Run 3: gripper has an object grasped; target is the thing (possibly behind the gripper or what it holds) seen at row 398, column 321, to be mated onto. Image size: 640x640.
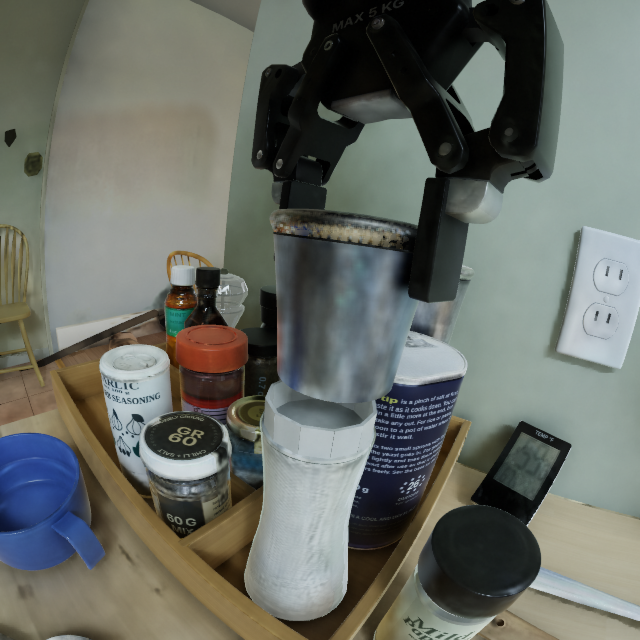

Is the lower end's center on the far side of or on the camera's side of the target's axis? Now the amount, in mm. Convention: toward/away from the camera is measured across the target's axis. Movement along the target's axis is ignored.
11.3 mm to the far side
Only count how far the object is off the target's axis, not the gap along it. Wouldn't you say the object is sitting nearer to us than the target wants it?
No
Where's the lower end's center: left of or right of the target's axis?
Right
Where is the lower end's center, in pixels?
[335, 374]
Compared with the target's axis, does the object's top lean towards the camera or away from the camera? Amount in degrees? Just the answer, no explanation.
1° away
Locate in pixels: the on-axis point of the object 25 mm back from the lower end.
[343, 316]
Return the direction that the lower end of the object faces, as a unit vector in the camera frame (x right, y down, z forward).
[-0.12, 0.96, 0.26]
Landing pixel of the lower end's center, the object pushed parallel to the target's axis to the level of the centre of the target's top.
[333, 386]
